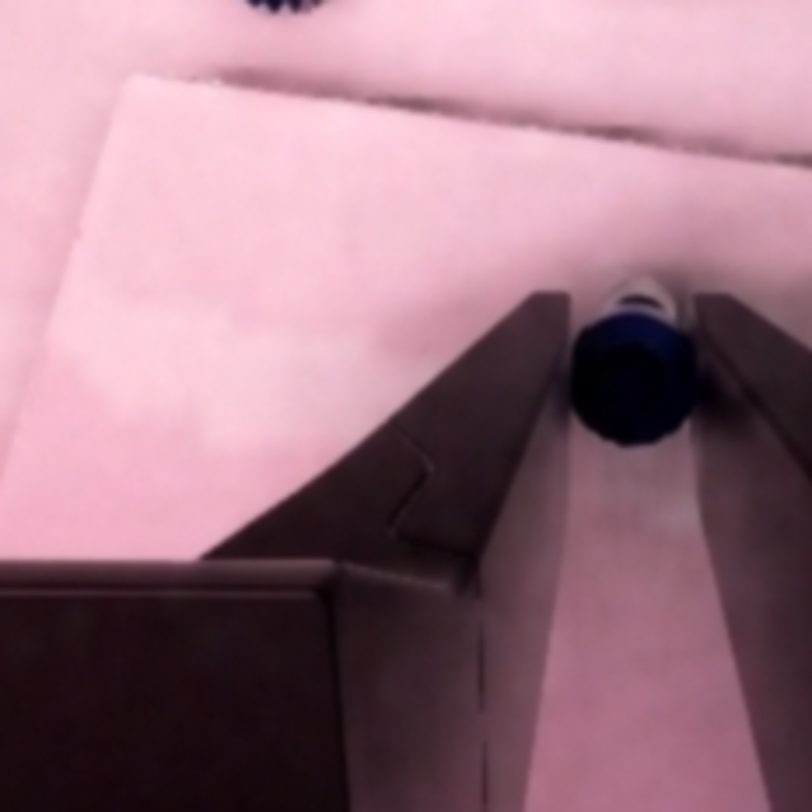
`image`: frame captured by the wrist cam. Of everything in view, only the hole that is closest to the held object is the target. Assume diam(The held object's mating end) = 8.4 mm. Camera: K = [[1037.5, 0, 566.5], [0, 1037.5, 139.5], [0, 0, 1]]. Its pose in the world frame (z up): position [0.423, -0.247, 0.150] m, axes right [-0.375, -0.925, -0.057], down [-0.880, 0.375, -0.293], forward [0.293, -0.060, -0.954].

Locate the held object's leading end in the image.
(635, 332)
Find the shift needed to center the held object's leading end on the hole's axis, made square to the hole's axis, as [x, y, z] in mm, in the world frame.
[2.1, -1.4, 0.0]
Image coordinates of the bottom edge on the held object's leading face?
(636, 367)
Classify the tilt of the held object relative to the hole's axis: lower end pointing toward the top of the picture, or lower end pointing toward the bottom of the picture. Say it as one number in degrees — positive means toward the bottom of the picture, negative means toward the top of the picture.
-15
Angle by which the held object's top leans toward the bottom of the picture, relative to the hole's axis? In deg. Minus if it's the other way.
15
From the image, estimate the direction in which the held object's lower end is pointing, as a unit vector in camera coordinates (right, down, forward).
[0.07, 0.04, 1.00]
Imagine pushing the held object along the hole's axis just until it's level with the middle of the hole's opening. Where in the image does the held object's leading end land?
(635, 334)
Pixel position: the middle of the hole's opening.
(639, 314)
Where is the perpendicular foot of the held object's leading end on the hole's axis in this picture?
(639, 312)
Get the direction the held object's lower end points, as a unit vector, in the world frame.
[0.23, -0.11, -0.97]
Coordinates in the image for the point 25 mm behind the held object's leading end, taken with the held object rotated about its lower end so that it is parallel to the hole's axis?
(636, 303)
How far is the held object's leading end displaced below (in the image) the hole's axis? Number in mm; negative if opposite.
2.5
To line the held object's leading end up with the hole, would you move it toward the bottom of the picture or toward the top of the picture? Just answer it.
Up
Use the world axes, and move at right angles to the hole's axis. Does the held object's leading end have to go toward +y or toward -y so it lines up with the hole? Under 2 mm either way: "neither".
neither
